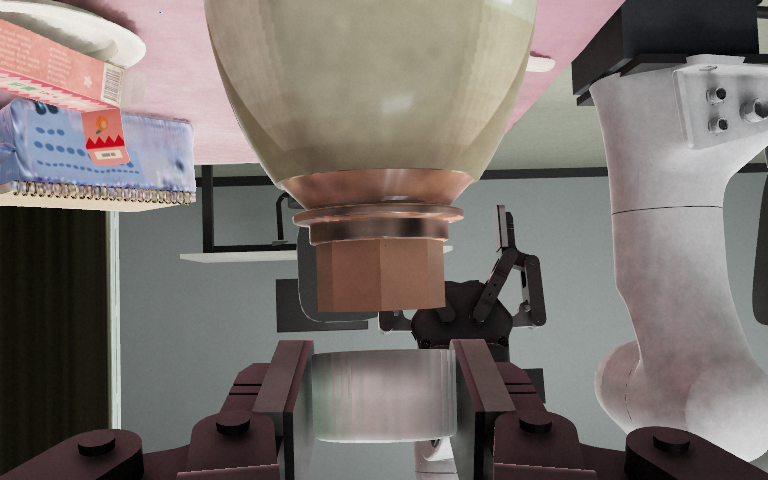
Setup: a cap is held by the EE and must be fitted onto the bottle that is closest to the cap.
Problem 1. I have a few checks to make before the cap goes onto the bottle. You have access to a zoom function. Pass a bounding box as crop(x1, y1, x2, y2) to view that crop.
crop(230, 240, 470, 480)
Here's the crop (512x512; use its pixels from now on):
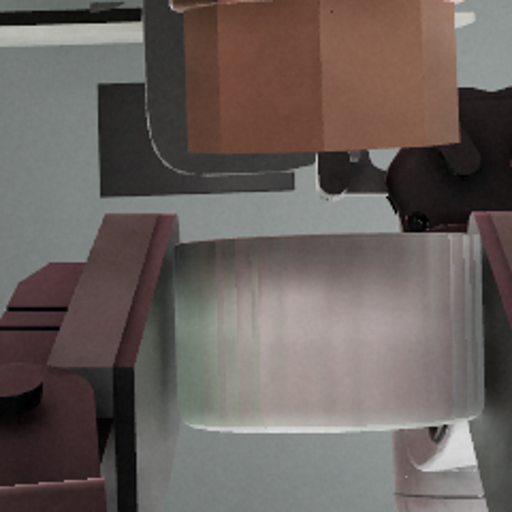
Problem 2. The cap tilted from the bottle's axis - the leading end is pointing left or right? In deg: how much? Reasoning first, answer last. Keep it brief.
Leading end at (328, 240)
10 mm back along its center line: (331, 350)
If it were straight, that would be at (331, 349)
The difference has a component of 0.6 px left
At about 10.83 px/mm, that's 0.6 / 10.83 = 0.1 mm
Its tail end leans asin(0.1 / 10) = 1° that way, so its leading end points right
So: Right, 1°
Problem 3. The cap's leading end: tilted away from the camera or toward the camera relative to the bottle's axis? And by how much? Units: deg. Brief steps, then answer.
Leading end at (328, 240)
10 mm back along its center line: (331, 350)
If it were straight, that would be at (331, 349)
The difference has a component of 2.1 px toward the camera
At about 1.67 px/mm, that's 2.1 / 1.67 = 1.3 mm
Its tail end leans asin(1.3 / 10) = 7° that way, so its leading end points away from the camera
So: Away, 7°
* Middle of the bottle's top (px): (324, 147)
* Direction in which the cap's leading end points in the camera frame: [-0.03, -0.98, 0.19]
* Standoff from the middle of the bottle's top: 8.9 mm
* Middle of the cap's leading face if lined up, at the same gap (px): (327, 250)
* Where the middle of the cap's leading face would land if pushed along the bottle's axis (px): (324, 144)
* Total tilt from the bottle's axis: 7°
